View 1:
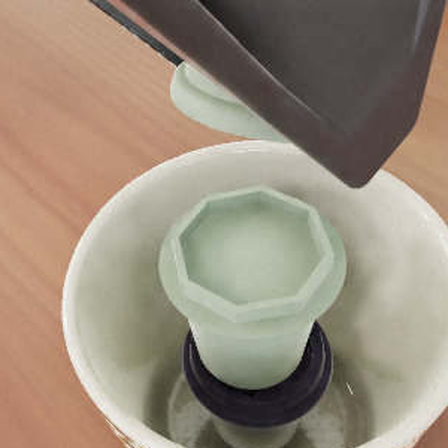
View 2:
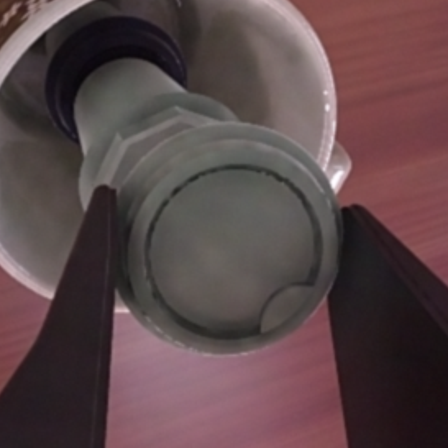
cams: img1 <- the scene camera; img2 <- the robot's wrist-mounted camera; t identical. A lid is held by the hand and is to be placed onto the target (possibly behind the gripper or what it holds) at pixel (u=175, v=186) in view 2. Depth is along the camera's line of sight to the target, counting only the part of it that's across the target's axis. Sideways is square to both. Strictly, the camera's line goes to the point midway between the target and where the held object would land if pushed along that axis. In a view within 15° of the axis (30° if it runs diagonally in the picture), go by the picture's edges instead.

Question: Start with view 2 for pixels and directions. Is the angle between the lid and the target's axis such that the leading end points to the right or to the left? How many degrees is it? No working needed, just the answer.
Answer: Right, 1°
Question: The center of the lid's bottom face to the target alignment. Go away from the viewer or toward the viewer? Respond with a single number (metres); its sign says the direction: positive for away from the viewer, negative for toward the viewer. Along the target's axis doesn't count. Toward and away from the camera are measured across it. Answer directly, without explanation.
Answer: 0.0085
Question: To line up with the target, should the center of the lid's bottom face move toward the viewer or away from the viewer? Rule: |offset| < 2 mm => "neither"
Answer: Away
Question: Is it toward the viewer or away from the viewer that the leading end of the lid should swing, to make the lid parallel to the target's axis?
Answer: Toward
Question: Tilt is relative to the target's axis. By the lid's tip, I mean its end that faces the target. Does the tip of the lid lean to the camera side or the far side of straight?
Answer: It leans to the far side, by 22°.
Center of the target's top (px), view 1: [250, 245]
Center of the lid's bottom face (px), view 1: [284, 96]
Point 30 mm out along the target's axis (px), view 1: [249, 127]
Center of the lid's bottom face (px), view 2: [226, 238]
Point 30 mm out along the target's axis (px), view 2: [235, 282]
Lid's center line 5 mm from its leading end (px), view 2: [232, 249]
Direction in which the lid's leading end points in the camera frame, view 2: [-0.15, -0.15, 0.98]
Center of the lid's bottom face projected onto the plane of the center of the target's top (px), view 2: [166, 148]
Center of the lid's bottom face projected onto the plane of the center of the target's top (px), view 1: [278, 216]
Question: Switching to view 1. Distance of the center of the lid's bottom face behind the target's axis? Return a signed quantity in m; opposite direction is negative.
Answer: 0.0071
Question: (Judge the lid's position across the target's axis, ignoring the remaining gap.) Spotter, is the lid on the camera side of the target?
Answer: No
